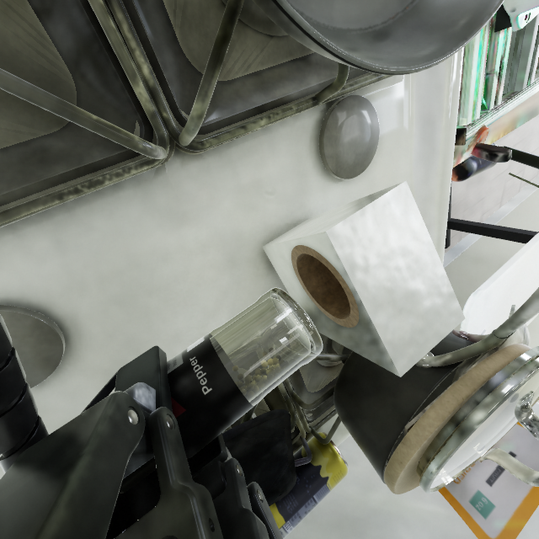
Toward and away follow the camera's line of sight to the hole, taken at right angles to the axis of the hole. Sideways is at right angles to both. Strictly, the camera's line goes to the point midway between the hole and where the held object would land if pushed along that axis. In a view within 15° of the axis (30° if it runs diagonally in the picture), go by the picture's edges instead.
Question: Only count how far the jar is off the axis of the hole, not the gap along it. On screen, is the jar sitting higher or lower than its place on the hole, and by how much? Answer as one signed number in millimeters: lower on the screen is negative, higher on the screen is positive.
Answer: -6.7 mm

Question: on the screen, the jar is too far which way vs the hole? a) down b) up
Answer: a

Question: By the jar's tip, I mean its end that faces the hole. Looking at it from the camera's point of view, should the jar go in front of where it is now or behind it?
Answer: behind
